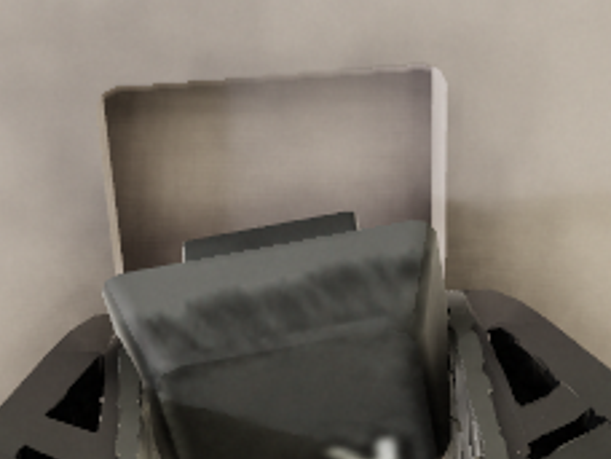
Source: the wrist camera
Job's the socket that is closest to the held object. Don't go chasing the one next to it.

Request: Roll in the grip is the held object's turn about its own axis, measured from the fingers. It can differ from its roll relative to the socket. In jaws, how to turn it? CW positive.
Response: +8°
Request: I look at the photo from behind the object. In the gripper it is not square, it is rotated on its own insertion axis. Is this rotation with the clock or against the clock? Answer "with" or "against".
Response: against
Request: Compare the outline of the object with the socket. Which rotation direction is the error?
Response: Counterclockwise
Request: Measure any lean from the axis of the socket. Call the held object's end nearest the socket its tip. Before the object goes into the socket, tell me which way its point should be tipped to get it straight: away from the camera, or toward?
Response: Away
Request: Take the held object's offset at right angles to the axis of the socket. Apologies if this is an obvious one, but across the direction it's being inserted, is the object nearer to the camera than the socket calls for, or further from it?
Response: further
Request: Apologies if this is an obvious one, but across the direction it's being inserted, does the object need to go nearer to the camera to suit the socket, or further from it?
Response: nearer
